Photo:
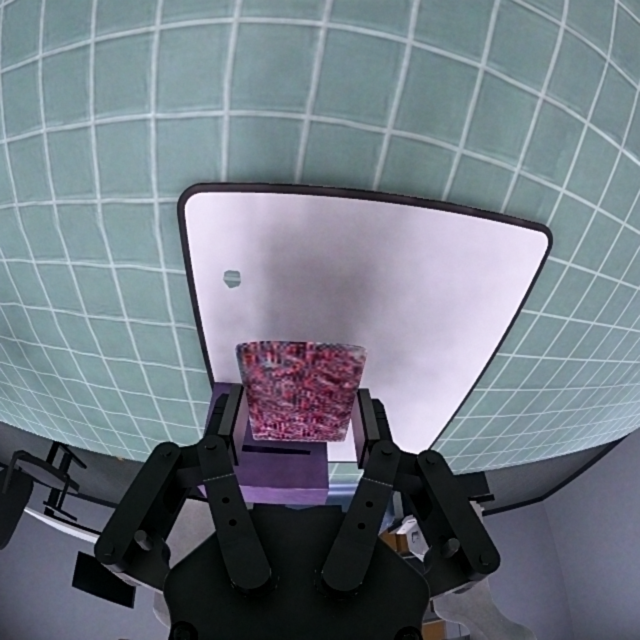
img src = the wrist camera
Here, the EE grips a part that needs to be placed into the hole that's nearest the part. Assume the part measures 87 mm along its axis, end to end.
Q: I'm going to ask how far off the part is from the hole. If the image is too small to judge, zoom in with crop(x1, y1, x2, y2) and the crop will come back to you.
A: crop(200, 240, 460, 500)
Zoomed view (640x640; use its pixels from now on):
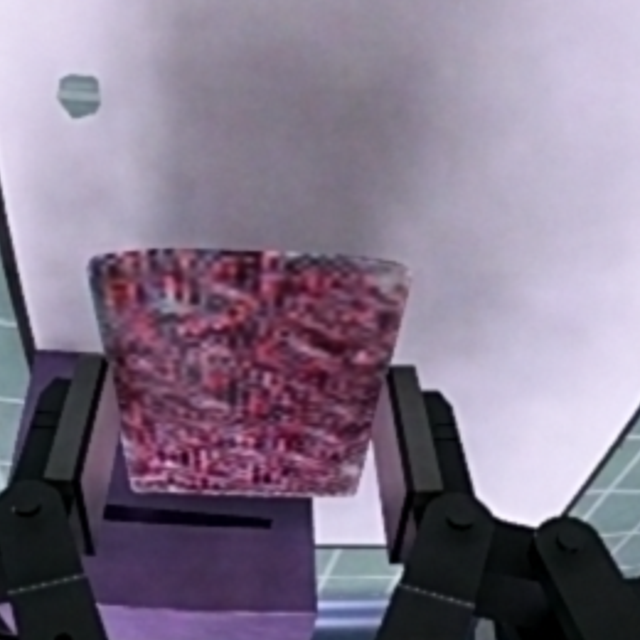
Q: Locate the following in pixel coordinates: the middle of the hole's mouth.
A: (162, 516)
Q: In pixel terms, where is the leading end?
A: (244, 494)
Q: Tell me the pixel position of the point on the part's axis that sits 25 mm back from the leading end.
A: (245, 444)
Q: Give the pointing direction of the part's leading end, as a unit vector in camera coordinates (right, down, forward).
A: [-0.06, 0.76, 0.65]
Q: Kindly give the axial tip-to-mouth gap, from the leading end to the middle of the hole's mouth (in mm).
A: 19
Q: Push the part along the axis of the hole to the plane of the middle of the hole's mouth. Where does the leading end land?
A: (242, 526)
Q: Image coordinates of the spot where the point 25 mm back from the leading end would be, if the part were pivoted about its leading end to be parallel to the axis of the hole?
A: (246, 444)
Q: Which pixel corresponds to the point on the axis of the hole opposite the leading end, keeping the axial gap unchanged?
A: (157, 483)
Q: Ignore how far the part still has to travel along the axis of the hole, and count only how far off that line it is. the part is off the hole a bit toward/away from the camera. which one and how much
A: toward, 4 mm
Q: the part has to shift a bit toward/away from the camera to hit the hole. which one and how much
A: away, 4 mm
